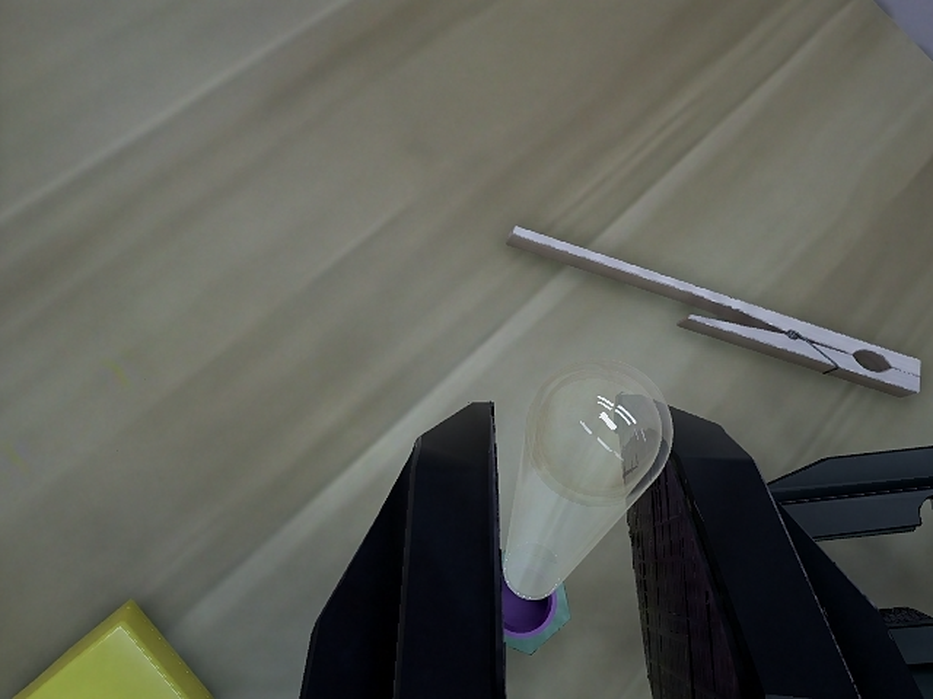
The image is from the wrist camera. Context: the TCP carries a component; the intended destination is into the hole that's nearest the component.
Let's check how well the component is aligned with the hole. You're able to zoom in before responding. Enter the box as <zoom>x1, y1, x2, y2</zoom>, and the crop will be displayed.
<zoom>410, 470, 620, 680</zoom>
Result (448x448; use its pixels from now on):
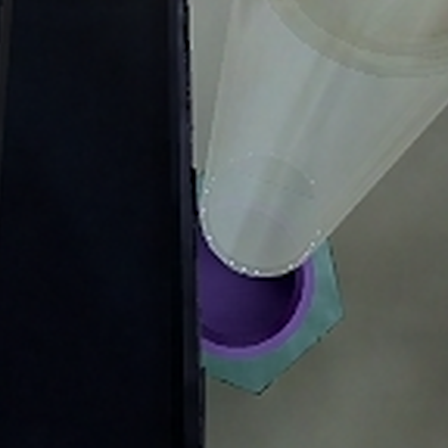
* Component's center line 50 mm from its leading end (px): [285, 162]
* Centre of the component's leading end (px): [262, 211]
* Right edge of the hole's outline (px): [304, 276]
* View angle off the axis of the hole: 0.3°
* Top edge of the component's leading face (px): [260, 147]
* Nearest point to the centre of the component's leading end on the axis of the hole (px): [235, 276]
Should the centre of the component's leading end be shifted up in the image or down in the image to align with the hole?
Down
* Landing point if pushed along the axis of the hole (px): [262, 212]
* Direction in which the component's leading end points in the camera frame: [0.03, 0.34, 0.94]
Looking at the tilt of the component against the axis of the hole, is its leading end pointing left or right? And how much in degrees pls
Left, 2.0°
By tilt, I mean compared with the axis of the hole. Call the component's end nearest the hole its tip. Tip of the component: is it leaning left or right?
Left.
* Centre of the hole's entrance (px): [235, 276]
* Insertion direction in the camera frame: [0.07, 0.28, 0.96]
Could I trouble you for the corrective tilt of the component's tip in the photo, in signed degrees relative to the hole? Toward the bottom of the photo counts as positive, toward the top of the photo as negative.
-3.4°
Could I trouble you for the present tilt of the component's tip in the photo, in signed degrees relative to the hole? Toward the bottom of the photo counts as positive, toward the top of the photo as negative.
+3.4°
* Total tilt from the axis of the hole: 3.9°
